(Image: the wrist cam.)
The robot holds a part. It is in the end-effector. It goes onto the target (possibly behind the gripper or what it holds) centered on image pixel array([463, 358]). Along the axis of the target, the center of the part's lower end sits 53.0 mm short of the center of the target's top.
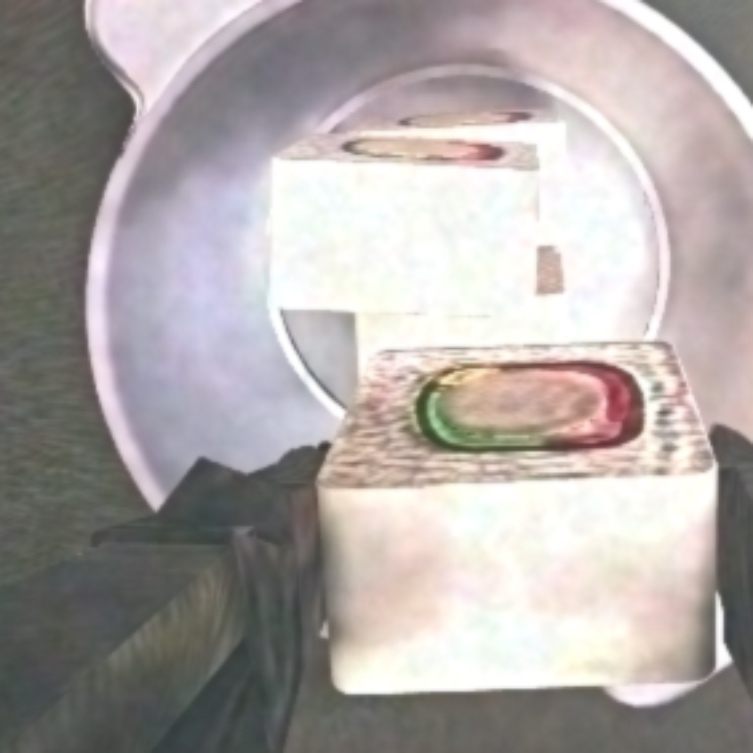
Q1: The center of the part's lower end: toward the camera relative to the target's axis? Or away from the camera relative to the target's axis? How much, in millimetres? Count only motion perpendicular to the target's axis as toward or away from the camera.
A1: Toward, 8.1 mm
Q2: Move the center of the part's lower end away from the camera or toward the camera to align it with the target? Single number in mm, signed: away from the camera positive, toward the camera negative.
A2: 8.1
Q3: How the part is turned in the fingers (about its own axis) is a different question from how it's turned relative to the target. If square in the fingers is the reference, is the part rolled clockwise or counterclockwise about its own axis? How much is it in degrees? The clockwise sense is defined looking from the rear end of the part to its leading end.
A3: Counterclockwise, 1 degree
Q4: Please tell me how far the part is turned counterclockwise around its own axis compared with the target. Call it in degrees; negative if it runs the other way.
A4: -1
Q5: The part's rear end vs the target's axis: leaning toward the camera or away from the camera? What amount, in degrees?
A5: Away, 4 degrees
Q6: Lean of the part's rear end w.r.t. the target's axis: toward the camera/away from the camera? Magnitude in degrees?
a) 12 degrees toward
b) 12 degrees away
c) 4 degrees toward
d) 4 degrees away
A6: d
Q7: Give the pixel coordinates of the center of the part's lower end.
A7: (525, 422)
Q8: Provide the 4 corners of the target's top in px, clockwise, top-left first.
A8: (354, 304), (563, 292), (569, 410), (364, 423)
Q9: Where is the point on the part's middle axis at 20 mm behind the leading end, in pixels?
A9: (525, 499)
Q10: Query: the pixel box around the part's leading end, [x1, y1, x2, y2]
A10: [375, 339, 670, 503]
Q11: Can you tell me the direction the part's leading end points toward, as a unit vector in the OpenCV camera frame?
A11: [-0.01, -0.21, 0.98]
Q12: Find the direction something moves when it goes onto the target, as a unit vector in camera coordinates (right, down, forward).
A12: [-0.04, -0.15, 0.99]
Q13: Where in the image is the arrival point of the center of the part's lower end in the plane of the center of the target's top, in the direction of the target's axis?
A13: (518, 314)
